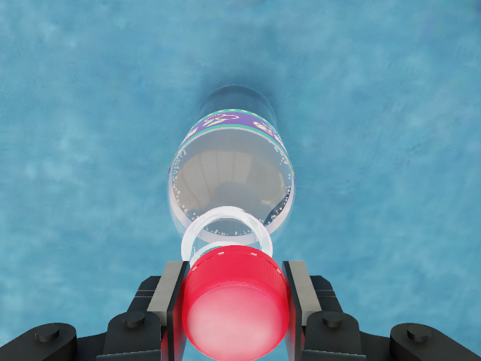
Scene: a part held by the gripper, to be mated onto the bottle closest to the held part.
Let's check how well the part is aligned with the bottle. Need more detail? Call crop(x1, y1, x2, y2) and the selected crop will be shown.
crop(140, 191, 310, 361)
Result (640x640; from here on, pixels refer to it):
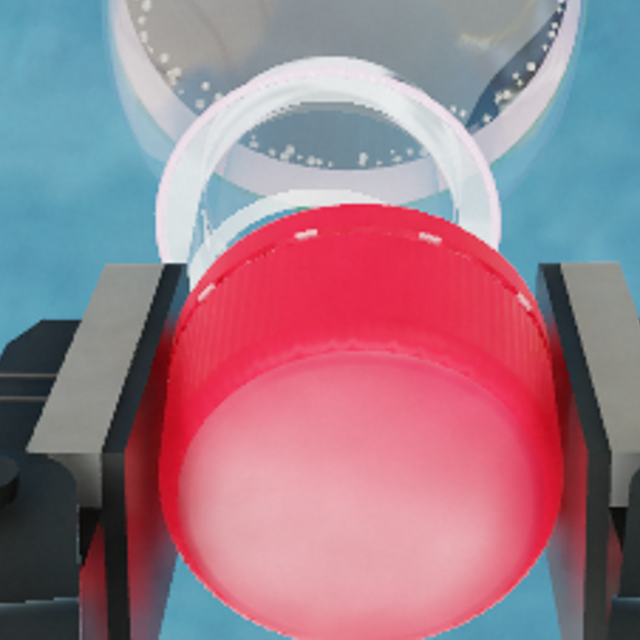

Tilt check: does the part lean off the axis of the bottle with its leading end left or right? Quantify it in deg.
Left, 1°

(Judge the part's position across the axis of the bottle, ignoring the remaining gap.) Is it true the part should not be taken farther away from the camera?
No

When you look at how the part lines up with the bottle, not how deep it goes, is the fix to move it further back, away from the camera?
Yes

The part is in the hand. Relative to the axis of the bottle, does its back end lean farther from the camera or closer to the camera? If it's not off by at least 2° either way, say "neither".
Farther

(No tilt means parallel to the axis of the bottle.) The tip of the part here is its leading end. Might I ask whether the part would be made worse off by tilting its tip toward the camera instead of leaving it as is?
Yes

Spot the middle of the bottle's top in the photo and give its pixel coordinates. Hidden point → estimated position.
[321, 316]

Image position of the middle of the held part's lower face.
[360, 364]

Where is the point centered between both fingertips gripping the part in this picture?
[361, 399]

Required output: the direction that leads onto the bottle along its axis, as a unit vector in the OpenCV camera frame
[0.01, -0.33, 0.94]

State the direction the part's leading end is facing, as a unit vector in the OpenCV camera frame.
[-0.01, -0.40, 0.92]

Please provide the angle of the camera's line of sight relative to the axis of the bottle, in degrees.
30°

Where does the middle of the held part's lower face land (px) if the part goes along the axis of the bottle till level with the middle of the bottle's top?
[363, 294]

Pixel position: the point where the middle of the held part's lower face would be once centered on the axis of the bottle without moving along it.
[316, 386]

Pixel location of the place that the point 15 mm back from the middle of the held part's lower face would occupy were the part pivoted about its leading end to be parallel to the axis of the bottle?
[356, 474]
